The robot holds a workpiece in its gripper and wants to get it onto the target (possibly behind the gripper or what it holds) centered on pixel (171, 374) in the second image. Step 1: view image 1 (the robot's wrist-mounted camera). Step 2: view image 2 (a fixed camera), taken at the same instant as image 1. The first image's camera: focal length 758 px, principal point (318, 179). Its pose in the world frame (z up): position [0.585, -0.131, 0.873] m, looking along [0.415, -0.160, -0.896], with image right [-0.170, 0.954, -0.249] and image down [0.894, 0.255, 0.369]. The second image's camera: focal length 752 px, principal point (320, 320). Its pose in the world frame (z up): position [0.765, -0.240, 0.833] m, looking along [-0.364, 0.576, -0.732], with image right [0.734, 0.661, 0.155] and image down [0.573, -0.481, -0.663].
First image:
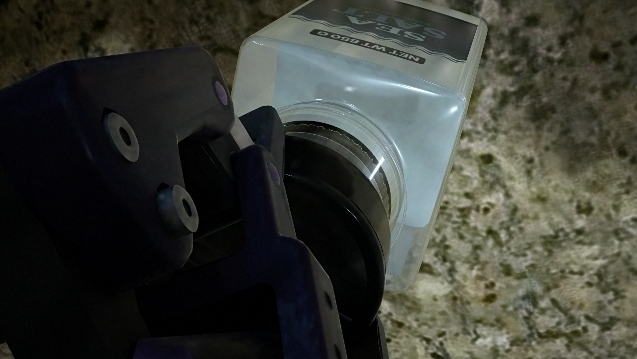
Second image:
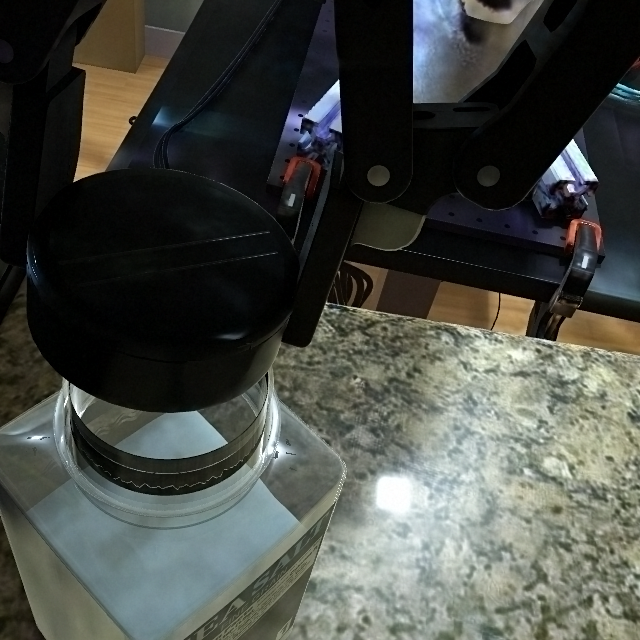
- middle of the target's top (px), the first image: (297, 218)
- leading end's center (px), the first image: (283, 232)
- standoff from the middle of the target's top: 17.5 mm
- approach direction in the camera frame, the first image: [0.25, -0.37, 0.90]

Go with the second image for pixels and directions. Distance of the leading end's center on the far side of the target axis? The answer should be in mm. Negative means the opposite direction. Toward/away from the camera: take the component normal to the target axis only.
3.6

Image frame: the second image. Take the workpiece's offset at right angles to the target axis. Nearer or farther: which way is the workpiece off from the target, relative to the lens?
Farther
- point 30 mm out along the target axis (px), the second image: (172, 285)
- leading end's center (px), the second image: (159, 312)

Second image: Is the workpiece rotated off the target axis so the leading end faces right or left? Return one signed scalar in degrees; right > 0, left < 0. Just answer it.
-7
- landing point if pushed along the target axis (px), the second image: (160, 362)
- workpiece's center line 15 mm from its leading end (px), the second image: (169, 263)
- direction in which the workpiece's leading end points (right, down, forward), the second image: [-0.27, 0.67, 0.69]
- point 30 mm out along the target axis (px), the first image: (263, 270)
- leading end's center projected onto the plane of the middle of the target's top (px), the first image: (301, 204)
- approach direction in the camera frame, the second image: [-0.16, 0.66, 0.73]

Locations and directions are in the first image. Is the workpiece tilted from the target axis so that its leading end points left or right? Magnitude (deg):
left, 5°
